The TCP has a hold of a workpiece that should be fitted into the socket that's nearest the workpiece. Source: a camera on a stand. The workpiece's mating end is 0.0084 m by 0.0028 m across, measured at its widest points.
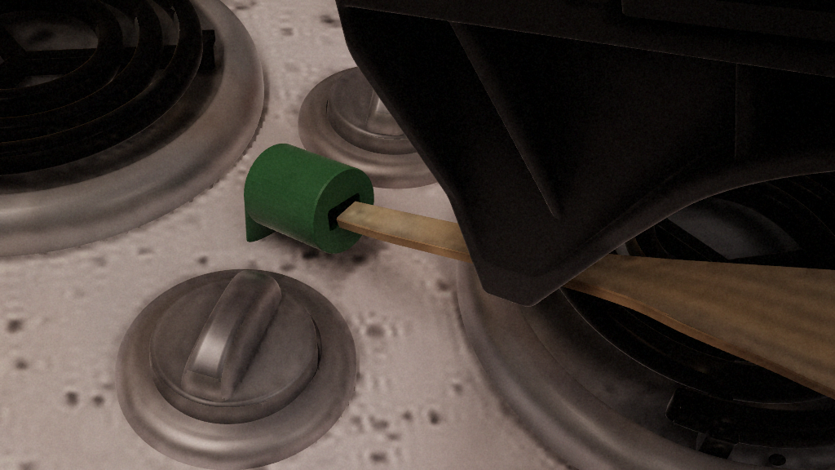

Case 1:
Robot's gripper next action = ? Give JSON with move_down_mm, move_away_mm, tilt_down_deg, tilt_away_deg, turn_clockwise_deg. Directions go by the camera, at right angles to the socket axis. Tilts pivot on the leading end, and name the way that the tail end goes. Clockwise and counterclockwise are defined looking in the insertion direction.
{"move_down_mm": -0.2, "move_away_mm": 0.3, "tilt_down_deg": 6, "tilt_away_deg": 6, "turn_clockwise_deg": 10}
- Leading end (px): [347, 213]
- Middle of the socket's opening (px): [344, 211]
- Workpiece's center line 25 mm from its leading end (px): [426, 232]
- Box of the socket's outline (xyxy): [327, 191, 361, 232]
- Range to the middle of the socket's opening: 22.6 cm
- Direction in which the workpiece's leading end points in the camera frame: [-0.75, -0.18, 0.64]
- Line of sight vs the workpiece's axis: 46 degrees
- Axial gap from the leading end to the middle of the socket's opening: 1.4 mm
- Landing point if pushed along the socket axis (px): [343, 212]
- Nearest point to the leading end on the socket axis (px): [348, 213]
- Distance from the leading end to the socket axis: 0.4 mm
